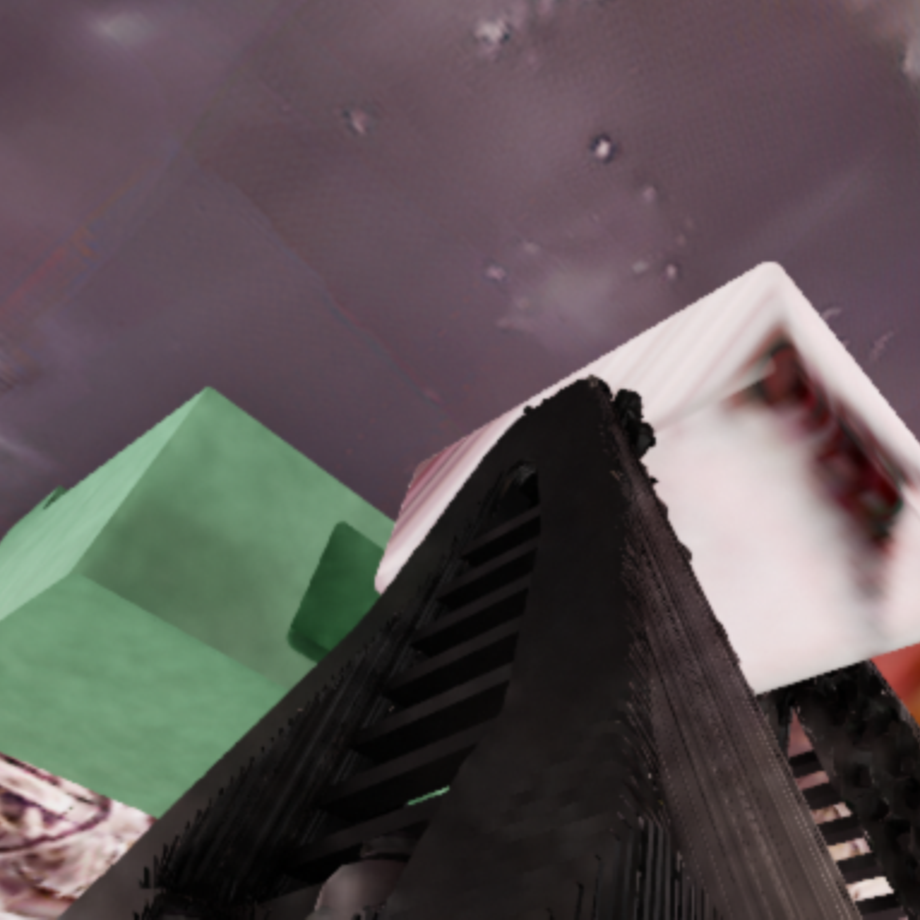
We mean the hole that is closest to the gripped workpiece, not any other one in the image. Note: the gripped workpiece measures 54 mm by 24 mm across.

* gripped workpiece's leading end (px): (515,607)
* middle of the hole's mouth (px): (426,649)
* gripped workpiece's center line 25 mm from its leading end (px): (633,555)
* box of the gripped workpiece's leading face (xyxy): [365, 462, 623, 745]
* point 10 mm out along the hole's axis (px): (462,633)
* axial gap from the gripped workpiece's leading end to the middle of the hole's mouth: 37.1 mm
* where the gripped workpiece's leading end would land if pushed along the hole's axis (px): (365,677)

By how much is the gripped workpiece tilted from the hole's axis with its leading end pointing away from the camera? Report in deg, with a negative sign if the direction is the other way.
3

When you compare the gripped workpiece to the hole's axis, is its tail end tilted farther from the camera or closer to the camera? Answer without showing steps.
closer

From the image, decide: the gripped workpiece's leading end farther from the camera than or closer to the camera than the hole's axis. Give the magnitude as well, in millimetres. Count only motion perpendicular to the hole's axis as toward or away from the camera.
16.2 mm closer

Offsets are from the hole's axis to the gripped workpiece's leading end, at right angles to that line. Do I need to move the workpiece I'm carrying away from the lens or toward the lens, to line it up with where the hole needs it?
I need to move it away from the lens.
